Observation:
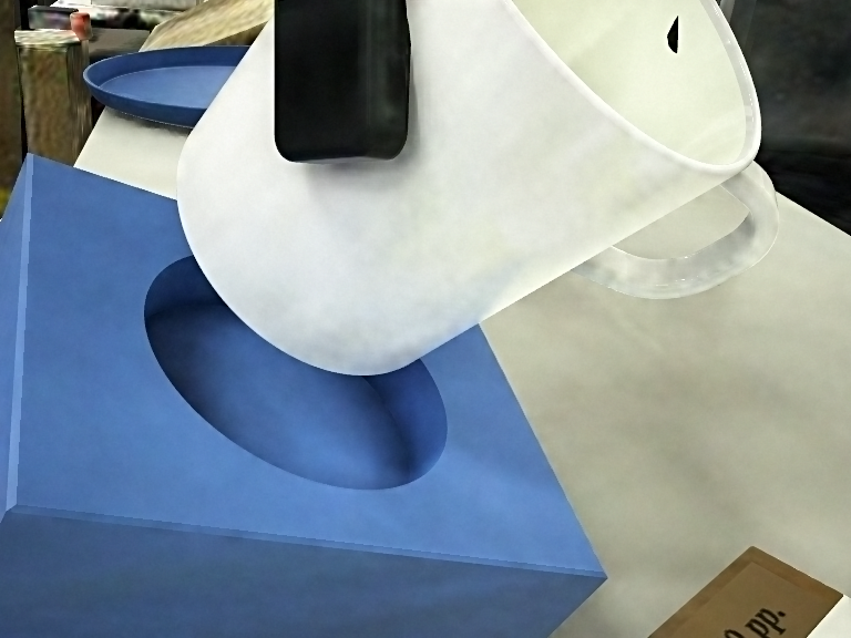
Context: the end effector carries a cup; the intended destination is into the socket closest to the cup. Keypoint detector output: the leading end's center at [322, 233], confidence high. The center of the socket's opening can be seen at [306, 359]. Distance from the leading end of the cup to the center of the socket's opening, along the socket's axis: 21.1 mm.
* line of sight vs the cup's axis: 48°
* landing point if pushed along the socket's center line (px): [277, 307]

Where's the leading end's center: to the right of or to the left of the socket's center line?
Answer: left

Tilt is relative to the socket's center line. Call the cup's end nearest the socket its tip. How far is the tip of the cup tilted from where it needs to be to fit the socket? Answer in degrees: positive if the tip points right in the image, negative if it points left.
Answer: -12°

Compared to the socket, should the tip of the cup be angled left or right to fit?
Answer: Right.

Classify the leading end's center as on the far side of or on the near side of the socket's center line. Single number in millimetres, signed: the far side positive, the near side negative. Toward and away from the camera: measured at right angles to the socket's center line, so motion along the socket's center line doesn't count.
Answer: 12

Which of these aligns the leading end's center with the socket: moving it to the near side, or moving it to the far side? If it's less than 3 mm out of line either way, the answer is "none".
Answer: near side

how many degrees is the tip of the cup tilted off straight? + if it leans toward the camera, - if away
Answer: -17°

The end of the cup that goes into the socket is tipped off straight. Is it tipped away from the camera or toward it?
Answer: away
